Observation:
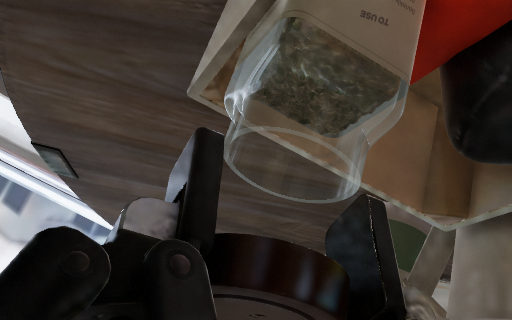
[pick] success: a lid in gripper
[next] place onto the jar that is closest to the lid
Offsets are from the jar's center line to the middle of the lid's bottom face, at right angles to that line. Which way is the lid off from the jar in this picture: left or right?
right
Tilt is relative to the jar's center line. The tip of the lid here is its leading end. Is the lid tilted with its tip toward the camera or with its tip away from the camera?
It's tilted 1.8° with its tip away from the camera.
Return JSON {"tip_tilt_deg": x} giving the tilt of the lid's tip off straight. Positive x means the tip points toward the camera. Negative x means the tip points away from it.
{"tip_tilt_deg": -1.8}
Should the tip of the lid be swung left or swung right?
It should be swung right.
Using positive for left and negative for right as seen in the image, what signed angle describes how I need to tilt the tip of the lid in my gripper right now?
-6.2°
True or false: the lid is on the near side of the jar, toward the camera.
False
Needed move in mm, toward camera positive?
6 mm
